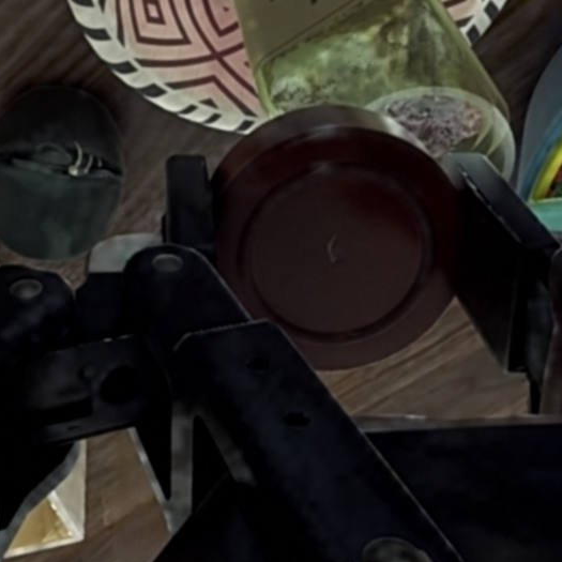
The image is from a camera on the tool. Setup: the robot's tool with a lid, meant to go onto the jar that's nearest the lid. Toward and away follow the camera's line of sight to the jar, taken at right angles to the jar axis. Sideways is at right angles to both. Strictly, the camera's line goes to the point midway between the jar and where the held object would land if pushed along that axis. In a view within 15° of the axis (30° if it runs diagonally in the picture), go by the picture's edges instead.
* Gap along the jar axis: 15.8 mm

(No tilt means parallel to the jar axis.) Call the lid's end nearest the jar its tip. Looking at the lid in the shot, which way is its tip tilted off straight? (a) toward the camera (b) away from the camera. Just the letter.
b

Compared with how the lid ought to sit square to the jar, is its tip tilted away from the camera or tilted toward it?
Away from the camera
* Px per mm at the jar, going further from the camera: 4.0
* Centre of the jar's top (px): (415, 171)
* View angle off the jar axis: 40°
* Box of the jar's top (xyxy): [316, 86, 514, 247]
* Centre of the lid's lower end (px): (322, 224)

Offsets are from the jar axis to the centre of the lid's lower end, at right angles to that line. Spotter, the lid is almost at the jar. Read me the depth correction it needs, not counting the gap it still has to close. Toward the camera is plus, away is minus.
-8.8 mm

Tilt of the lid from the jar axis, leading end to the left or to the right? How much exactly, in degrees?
Left, 4°
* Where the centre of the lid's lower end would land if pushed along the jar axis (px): (306, 172)
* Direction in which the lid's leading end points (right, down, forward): [-0.01, -0.32, 0.95]
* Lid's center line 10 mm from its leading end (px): (333, 250)
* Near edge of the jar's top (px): (388, 94)
